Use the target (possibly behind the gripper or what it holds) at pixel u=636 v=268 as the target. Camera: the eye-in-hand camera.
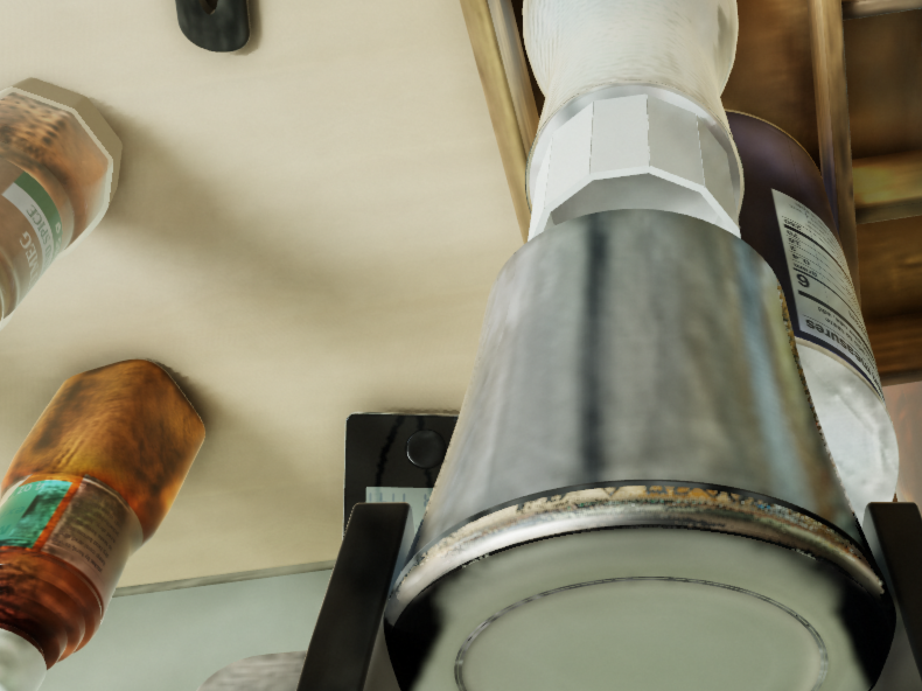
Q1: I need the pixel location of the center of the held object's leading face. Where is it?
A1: (638, 326)
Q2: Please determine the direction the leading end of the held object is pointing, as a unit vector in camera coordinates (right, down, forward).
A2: [-0.06, -0.79, 0.61]
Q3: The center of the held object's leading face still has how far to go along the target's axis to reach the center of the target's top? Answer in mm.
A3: 39 mm
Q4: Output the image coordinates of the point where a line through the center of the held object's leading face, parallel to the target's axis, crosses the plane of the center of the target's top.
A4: (636, 215)
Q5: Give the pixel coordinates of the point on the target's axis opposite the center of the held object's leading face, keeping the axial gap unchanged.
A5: (638, 384)
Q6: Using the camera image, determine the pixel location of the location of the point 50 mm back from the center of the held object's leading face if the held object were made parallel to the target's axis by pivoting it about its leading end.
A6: (641, 535)
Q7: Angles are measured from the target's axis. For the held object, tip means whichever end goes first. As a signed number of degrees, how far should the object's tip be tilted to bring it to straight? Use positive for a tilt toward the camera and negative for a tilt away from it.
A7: -14°
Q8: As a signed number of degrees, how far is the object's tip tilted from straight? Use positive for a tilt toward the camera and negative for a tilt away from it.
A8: +14°
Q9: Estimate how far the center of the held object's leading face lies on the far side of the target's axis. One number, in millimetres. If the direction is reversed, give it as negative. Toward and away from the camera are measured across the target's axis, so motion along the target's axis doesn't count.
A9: -11
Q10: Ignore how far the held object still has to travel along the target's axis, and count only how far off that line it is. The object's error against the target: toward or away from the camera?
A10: Toward
